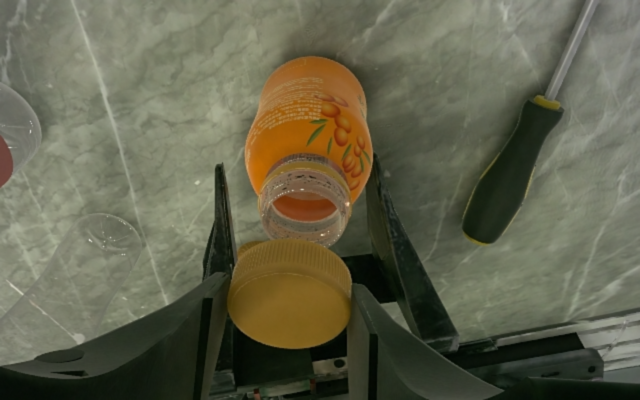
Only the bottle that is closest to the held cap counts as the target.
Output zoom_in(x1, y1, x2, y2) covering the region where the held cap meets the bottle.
zoom_in(190, 120, 450, 380)
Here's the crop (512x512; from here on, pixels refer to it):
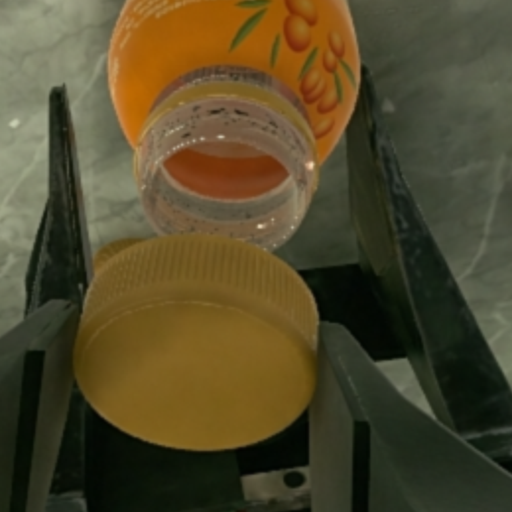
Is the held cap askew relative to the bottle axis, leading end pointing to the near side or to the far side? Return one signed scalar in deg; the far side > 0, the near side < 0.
0.5
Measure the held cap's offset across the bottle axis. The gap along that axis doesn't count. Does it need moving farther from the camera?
Yes.
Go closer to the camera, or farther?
Farther.
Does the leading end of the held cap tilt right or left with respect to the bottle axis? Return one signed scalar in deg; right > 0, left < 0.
0.8
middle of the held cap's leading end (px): (201, 320)
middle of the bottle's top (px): (223, 202)
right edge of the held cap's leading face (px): (317, 331)
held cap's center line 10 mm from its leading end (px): (195, 366)
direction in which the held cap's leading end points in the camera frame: [0.04, -0.59, 0.81]
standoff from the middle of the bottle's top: 34.5 mm
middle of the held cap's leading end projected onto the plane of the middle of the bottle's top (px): (213, 194)
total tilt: 1.0°
